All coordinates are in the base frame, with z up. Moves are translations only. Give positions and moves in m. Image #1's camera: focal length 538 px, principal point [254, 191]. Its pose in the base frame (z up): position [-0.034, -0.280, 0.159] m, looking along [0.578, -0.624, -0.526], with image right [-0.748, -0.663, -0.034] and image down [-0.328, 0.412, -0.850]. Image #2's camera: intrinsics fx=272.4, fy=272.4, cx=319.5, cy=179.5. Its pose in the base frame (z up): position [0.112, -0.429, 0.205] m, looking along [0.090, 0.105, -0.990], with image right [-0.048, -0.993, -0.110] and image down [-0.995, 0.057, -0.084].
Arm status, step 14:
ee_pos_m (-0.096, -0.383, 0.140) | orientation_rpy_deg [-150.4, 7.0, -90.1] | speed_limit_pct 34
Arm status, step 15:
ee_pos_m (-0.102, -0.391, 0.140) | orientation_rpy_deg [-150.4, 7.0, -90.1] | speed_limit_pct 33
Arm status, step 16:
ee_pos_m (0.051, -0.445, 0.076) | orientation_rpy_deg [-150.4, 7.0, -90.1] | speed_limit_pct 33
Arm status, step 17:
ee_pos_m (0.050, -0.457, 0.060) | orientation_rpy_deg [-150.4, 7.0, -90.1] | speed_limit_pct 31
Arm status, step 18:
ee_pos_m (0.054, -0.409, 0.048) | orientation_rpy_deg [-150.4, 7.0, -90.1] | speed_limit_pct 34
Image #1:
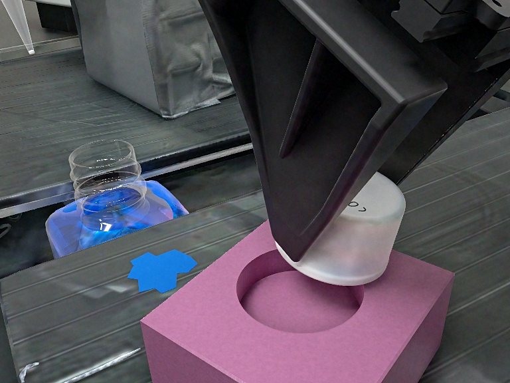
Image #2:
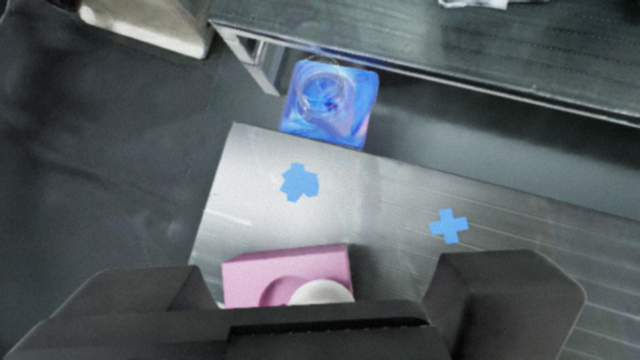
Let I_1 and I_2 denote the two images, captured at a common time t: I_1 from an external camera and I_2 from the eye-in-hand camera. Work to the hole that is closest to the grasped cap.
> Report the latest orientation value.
[-150.4, 7.0, -90.1]
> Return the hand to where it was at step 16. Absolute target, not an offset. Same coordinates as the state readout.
(0.051, -0.445, 0.076)
